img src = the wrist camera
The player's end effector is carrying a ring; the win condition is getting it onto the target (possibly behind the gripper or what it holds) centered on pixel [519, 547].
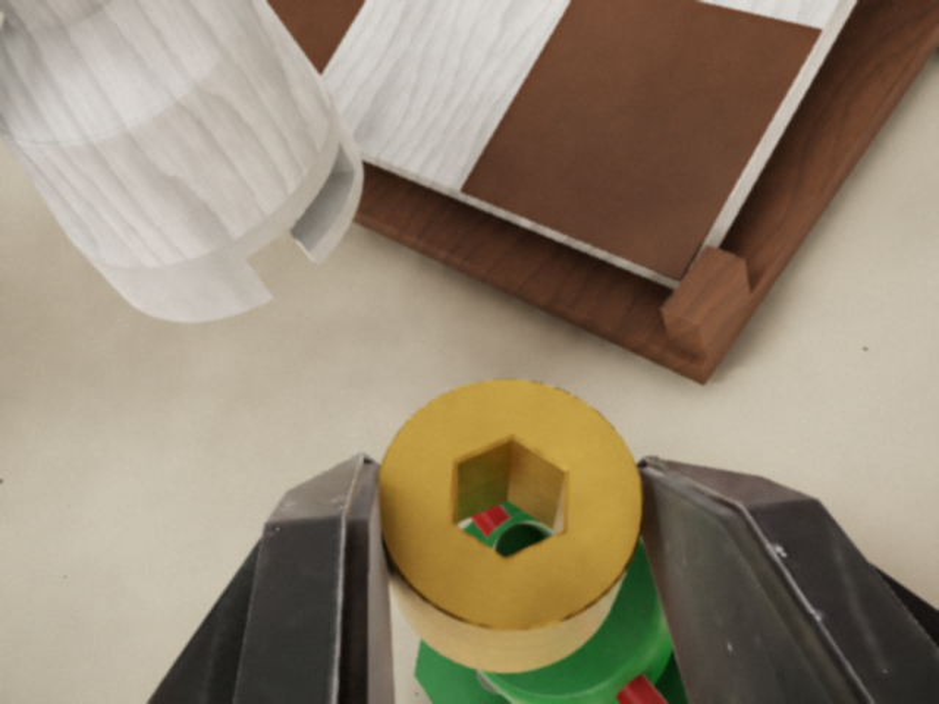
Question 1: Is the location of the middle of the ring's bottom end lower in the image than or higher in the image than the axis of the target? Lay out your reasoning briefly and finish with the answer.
Bottom at (503, 553), target at (519, 547)
Gap along the axis ≈ 5.4 mm
Pushed straight on, it lands at (517, 570)
Its miss has a component of 22.8 px down in the image
Scale that way ≈ 8.2 px/mm
Offset = 22.8 / 8.2 = 2.8 mm
Answer: Lower
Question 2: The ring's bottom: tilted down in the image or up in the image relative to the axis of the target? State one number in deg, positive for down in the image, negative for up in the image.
-3
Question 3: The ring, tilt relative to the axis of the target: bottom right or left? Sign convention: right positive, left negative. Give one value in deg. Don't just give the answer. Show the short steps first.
Bottom at (503, 553)
10 mm back along its center line: (506, 521)
If it were straight, that would be at (476, 519)
The difference has a component of 29.4 px right
At about 9.39 px/mm, that's 29.4 / 9.39 = 3.1 mm
Its tail end leans asin(3.1 / 10) = 18° that way, so its bottom points left
Answer: -18
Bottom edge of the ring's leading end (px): (505, 673)
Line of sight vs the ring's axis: 19 degrees
